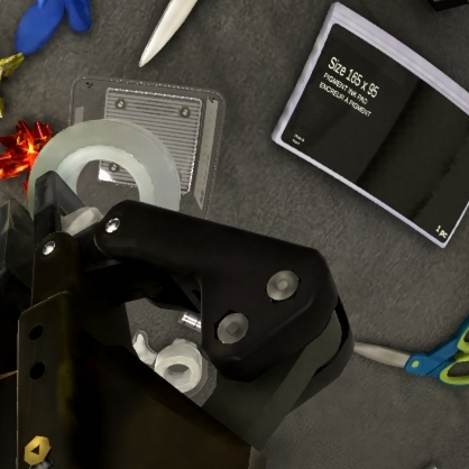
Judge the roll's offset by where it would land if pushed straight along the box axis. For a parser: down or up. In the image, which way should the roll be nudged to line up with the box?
down
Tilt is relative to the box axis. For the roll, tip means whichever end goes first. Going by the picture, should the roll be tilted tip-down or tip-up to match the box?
tip-up
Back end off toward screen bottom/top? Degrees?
Toward screen top, 6°
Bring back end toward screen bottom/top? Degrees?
Toward screen bottom, 6°
